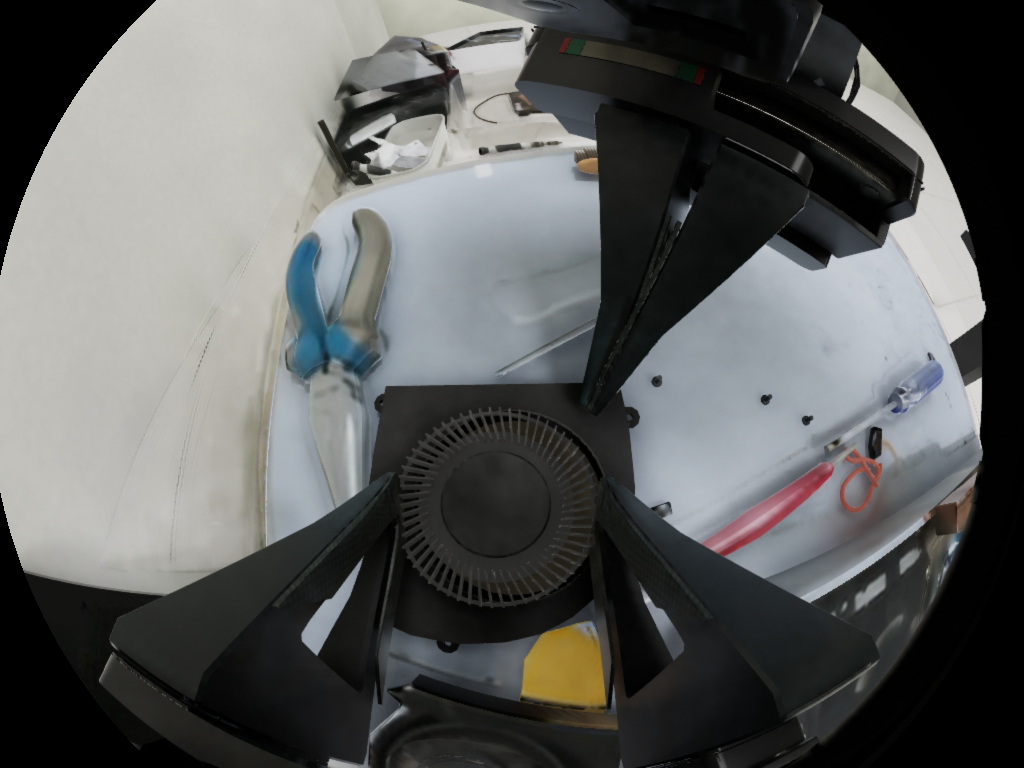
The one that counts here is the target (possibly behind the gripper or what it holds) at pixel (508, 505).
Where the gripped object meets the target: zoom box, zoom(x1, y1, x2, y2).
zoom(310, 300, 660, 650)
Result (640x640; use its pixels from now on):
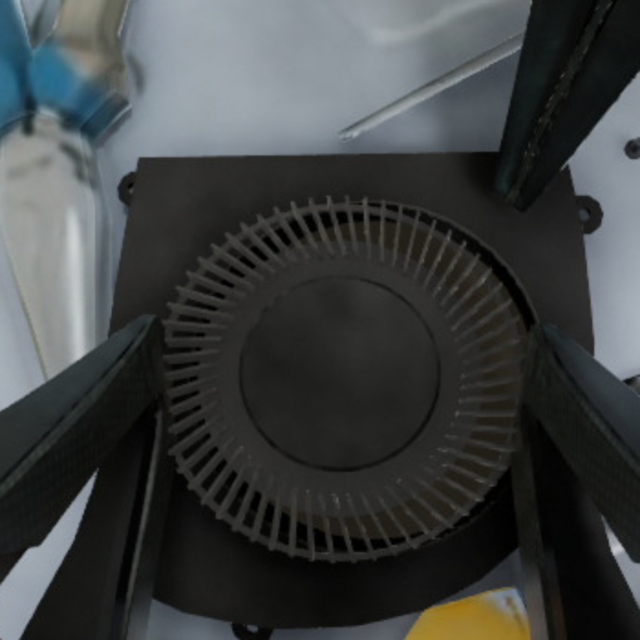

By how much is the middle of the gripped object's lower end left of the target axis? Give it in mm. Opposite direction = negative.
3.0

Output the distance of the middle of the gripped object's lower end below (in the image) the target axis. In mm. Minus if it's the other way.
0.1

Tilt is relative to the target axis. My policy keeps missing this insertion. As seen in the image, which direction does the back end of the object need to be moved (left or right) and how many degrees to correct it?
Left, 7 degrees

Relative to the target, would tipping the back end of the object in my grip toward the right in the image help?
No

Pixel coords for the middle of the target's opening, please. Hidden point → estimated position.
(363, 376)

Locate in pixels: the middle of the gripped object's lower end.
(340, 376)

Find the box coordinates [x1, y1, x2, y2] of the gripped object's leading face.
[159, 205, 523, 560]

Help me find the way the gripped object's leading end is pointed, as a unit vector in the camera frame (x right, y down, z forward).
[-0.02, 0.47, 0.88]

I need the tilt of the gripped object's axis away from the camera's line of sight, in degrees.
9°

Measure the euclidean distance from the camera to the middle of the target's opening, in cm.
11.2 cm

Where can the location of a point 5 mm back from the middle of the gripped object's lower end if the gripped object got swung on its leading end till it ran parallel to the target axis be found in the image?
(335, 374)

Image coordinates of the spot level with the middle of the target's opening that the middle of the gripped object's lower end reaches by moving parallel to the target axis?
(345, 377)

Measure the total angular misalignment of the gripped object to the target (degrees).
10°
